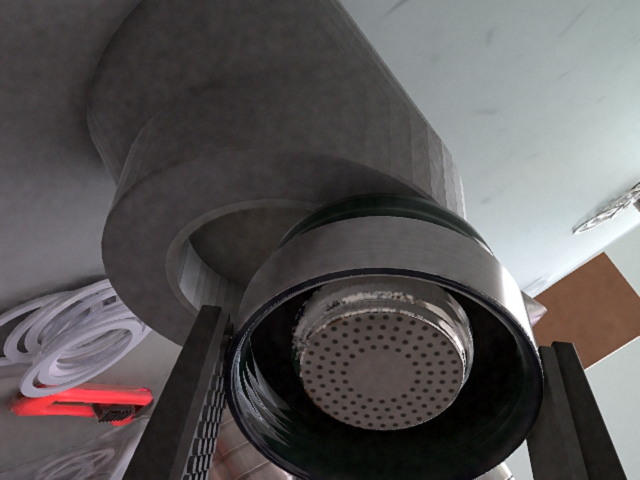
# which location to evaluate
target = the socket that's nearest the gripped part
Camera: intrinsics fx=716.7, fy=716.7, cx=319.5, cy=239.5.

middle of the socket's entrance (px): (286, 282)
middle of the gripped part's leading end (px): (381, 292)
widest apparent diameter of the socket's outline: 222 px
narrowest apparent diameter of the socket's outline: 134 px
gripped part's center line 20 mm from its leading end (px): (381, 344)
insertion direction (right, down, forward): [0.05, -0.76, 0.65]
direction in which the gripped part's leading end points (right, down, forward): [0.08, -0.55, 0.83]
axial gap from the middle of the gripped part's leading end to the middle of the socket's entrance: 9 mm
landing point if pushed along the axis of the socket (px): (381, 263)
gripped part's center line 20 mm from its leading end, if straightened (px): (381, 359)
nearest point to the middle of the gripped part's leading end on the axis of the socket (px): (283, 310)

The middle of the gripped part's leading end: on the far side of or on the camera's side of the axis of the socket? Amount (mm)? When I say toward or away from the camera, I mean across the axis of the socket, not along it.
11 mm to the camera's side

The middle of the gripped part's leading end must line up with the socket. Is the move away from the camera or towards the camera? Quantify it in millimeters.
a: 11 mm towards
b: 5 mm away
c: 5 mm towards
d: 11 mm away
d

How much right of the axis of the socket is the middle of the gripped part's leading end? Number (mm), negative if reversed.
26

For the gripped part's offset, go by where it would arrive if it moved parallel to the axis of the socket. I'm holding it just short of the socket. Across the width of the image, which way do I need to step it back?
To the left.

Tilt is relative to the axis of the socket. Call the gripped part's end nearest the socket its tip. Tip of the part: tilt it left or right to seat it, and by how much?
Left by 2°

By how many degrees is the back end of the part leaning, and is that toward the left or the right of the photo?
2°, toward the left.

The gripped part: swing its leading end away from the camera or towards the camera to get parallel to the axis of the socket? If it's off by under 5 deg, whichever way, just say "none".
towards

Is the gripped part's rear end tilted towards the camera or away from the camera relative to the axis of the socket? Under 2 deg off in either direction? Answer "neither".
towards
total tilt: 16 deg
